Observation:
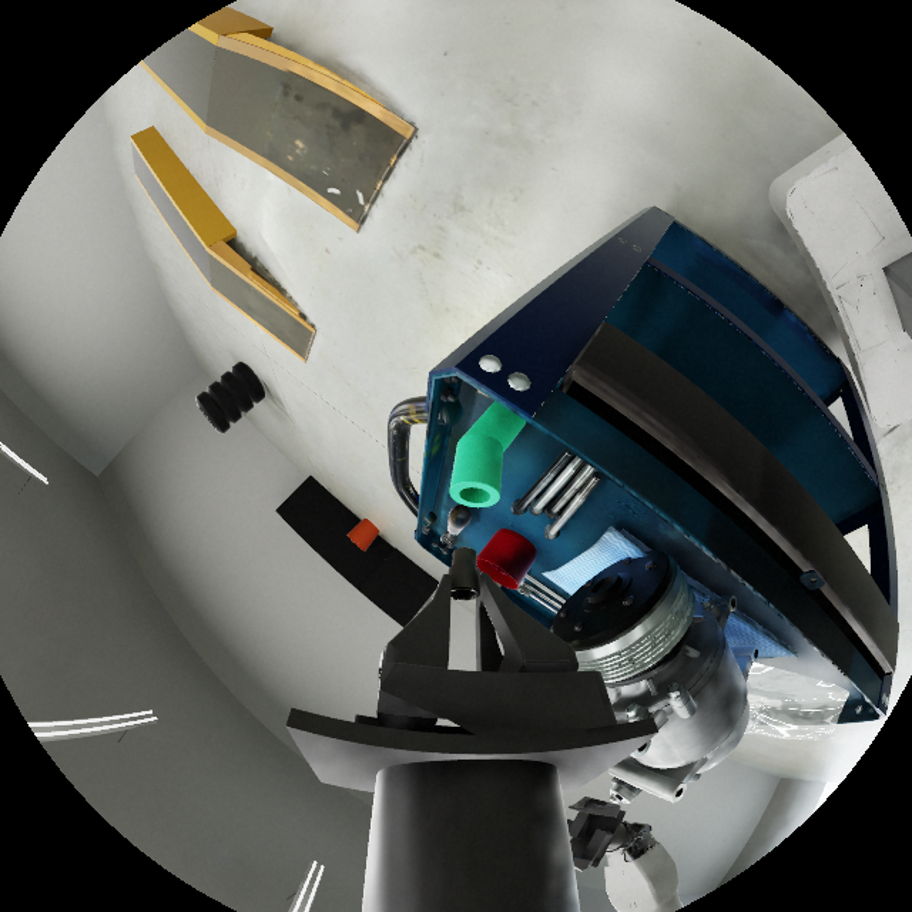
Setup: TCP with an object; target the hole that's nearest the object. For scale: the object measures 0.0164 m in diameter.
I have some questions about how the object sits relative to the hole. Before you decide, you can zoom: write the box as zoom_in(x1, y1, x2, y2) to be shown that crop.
zoom_in(370, 440, 550, 620)
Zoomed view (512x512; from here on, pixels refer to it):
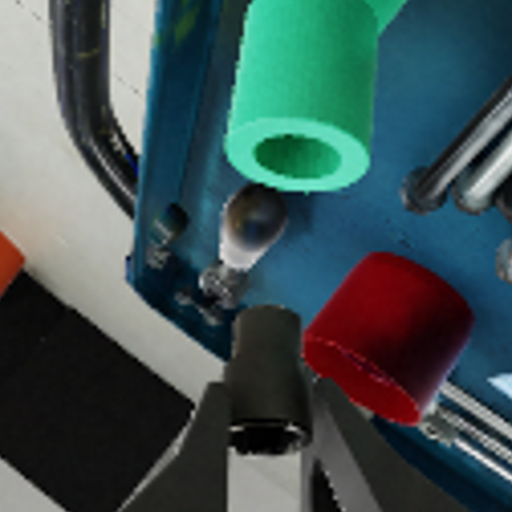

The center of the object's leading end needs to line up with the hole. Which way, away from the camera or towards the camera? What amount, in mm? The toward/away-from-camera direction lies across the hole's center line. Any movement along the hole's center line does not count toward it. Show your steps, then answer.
Leading end at (269, 320), hole at (297, 157)
Gap along the axis ≈ 34.0 mm
Pushed straight in, it lands at (288, 163)
Its miss has a component of 6.4 px away from the camera
Scale that way ≈ 2.43 px/mm
Offset = 6.4 / 2.43 = 2.6 mm
So: towards, 2.6 mm

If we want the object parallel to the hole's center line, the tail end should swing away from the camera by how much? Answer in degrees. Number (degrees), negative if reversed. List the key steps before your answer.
If it were straight, the object would be seen about 70° from end-on
It's seen about 58° from end-on
Its tail end leans 70 - 58 = 12° towards the camera, so its leading end points away from the camera
So: 12

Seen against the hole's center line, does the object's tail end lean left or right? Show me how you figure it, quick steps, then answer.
Leading end at (269, 320)
20 mm back along its center line: (266, 415)
If it were straight, that would be at (255, 422)
The difference has a component of 9.5 px right
At about 5.67 px/mm, that's 9.5 / 5.67 = 1.7 mm
Its tail end leans asin(1.7 / 20) = 5° that way, so its leading end points left
So: right

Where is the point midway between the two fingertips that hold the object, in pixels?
(264, 405)

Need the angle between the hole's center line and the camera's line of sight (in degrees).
60°

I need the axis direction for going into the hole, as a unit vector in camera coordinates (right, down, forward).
[0.13, -0.80, 0.58]

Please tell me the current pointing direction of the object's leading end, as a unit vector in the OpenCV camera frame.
[0.04, -0.67, 0.74]

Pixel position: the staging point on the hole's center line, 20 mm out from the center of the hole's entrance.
(286, 248)

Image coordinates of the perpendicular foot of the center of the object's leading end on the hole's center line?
(277, 316)

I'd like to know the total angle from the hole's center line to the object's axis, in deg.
13°
